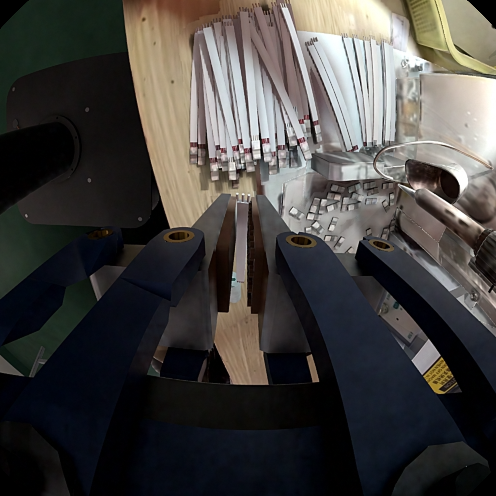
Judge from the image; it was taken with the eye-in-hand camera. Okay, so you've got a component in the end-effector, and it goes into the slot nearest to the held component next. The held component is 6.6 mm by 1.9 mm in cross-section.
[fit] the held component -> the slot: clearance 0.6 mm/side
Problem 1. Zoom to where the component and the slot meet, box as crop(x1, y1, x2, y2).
crop(200, 240, 300, 340)
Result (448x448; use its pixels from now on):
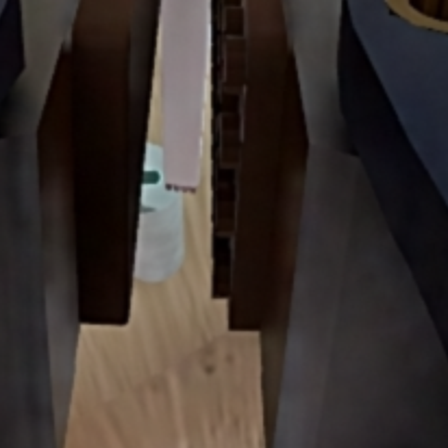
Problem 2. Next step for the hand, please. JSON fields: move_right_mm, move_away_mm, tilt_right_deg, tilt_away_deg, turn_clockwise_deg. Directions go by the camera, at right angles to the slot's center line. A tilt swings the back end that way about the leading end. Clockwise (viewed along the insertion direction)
{"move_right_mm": -7.4, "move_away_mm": 10.1, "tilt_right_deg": -1, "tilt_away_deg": 2, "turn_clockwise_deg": -10}
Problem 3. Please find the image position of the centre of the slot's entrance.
(142, 177)
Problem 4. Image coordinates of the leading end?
(180, 189)
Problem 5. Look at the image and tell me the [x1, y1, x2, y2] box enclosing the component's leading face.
[165, 184, 196, 193]
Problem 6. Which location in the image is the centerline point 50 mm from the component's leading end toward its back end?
(184, 78)
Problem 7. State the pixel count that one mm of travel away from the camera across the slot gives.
4.5
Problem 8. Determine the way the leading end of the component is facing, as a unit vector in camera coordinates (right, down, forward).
[-0.04, 0.45, 0.89]
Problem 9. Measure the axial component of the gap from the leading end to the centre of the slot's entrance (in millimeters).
17.8 mm
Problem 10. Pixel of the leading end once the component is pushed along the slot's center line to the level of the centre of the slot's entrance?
(182, 219)
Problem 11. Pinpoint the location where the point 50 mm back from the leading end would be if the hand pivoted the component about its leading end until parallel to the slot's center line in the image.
(175, 65)
